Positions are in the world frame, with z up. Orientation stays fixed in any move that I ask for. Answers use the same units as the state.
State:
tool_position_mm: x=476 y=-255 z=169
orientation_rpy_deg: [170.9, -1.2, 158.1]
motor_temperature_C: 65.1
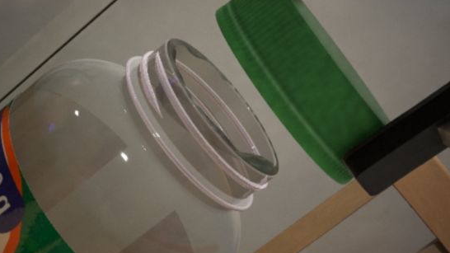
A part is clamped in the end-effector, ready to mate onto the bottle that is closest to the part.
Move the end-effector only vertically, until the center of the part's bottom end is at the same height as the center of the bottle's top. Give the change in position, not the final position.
x=0 y=0 z=-15
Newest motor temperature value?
65.1 C
